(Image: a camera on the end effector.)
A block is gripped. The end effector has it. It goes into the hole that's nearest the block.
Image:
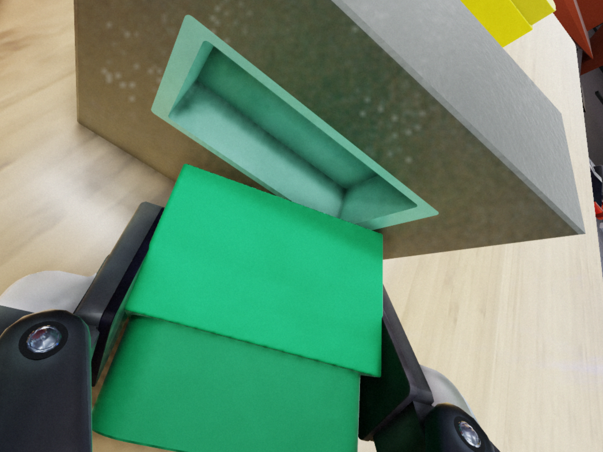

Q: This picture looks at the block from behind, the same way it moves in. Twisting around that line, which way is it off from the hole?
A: Counterclockwise.
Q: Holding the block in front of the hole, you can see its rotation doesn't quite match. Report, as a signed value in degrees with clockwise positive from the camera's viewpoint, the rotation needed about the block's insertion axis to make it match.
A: +12 degrees
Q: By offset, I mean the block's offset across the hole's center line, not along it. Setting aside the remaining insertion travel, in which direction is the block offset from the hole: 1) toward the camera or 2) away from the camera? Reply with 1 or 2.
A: 2
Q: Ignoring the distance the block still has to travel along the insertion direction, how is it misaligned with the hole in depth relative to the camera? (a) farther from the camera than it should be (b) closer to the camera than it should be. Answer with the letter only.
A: a
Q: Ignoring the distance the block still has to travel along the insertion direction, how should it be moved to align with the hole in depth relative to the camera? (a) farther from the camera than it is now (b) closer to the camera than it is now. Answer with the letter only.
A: b
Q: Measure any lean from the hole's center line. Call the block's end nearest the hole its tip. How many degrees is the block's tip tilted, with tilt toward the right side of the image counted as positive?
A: -9°
